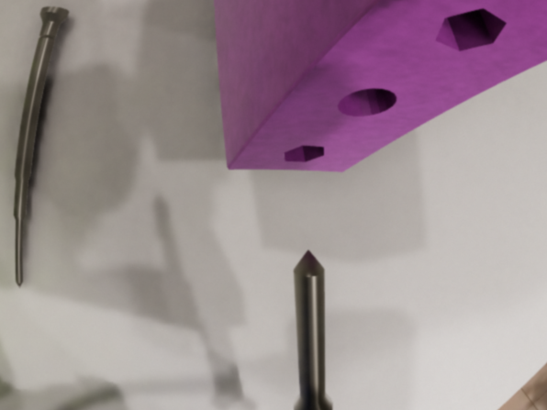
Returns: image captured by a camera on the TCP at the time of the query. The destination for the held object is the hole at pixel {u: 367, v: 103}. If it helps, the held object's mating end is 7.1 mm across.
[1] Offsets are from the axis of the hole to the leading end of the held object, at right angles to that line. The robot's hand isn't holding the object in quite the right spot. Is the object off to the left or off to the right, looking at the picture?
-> It's off to the left.
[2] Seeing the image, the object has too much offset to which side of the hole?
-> The left
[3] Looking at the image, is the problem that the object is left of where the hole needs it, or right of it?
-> It's left of it.
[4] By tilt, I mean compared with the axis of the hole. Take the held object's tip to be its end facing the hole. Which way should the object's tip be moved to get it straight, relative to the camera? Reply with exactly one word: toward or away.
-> away
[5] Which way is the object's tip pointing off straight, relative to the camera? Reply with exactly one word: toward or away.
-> toward
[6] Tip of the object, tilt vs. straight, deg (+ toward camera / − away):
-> 29°
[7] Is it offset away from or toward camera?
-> Away
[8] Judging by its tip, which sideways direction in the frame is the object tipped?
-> Right
